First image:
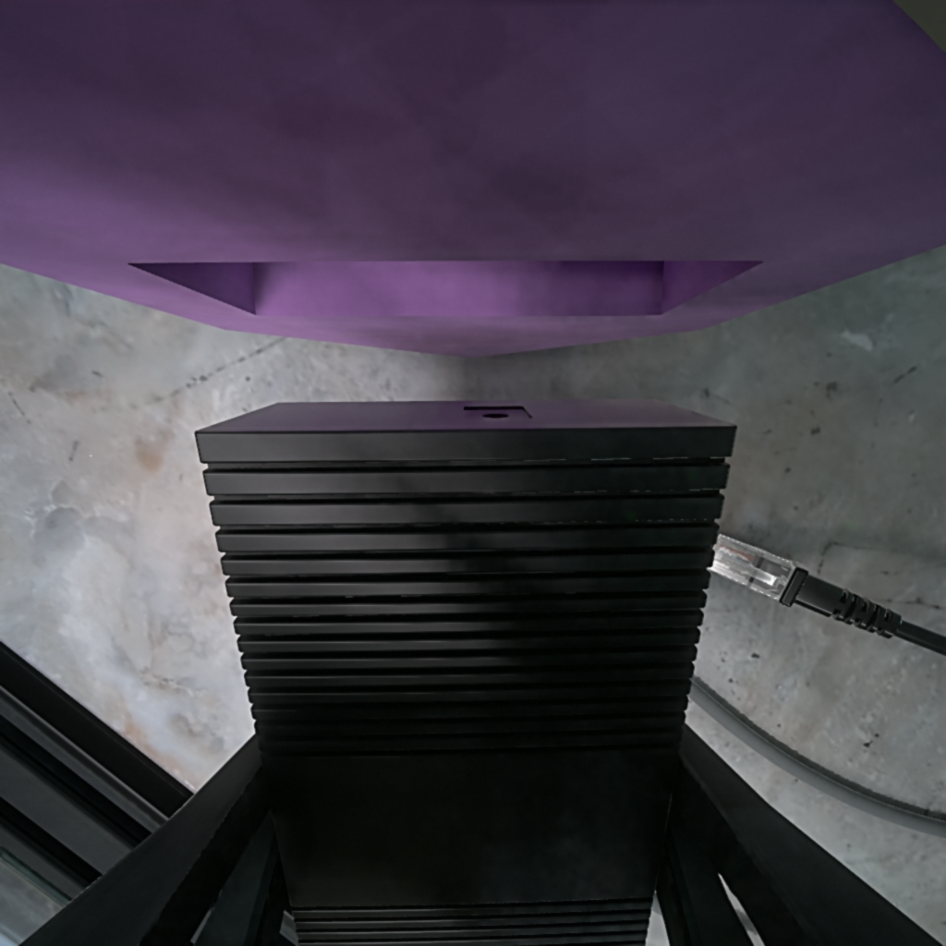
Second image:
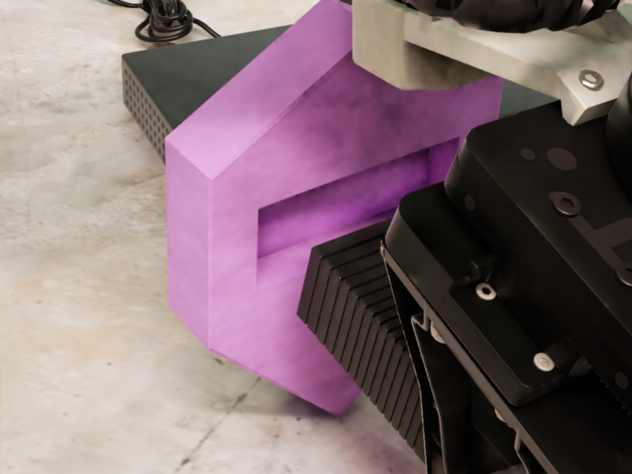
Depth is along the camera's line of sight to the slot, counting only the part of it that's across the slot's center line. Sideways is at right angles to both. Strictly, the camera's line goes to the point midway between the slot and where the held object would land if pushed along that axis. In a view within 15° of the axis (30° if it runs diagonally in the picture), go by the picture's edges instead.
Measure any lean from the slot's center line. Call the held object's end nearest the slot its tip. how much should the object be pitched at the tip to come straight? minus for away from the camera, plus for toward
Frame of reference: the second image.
-6.7°
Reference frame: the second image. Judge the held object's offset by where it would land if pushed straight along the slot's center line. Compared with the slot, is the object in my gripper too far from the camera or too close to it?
It's too far from the camera.
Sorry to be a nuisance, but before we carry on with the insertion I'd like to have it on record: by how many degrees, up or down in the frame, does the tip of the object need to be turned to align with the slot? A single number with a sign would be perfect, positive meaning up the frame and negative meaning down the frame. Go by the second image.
-5.3°
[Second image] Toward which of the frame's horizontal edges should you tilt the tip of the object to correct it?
Toward the bottom edge
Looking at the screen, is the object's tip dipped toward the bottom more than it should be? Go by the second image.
No
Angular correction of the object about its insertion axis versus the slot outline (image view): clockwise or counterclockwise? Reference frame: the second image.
counterclockwise
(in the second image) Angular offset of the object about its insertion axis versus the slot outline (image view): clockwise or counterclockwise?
clockwise
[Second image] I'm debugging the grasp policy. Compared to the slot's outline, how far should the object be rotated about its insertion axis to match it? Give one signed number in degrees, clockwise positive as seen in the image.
-2.4°
